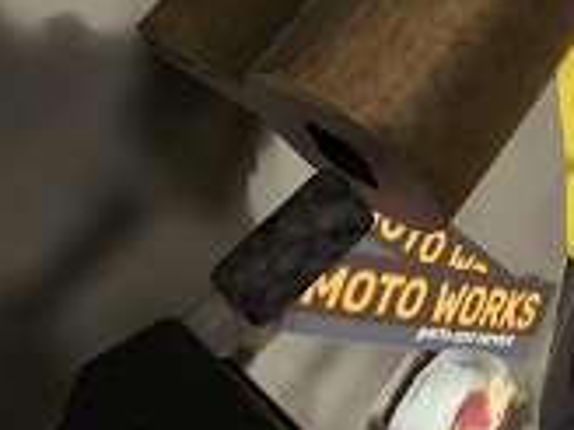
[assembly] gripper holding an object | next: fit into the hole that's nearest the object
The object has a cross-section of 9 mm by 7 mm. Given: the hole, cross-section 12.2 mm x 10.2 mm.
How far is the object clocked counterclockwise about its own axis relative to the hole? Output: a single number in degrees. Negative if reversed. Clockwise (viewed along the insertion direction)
6
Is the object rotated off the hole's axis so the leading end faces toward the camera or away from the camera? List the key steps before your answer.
If it were straight, the object would be seen about 77° from end-on
It's seen about 85° from end-on
Its tail end leans 85 - 77 = 8° away from the camera, so its leading end points toward the camera
So: Toward
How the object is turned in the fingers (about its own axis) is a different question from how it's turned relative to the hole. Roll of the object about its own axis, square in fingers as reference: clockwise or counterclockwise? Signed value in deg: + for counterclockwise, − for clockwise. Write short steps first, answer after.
Across its leading end, its midline runs from (338, 175) to (371, 206)
Square in the fingers, that would run from (340, 177) to (370, 204)
So it's rolled about 7° clockwise
So: -7
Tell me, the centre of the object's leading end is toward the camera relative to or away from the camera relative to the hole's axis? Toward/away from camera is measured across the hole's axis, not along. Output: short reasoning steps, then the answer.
Leading end at (354, 190), hole at (342, 156)
Gap along the axis ≈ 4.9 mm
Pushed straight in, it lands at (379, 159)
Its miss has a component of 20.2 px toward the camera
Scale that way ≈ 2.1 px/mm
Offset = 20.2 / 2.1 = 9.6 mm
So: Toward
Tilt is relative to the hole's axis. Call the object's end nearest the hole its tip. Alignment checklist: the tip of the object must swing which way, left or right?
left
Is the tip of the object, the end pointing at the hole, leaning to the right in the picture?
Yes
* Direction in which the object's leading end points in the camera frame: [0.73, -0.67, 0.11]
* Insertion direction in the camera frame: [0.62, -0.73, 0.27]
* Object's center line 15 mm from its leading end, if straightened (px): (276, 289)
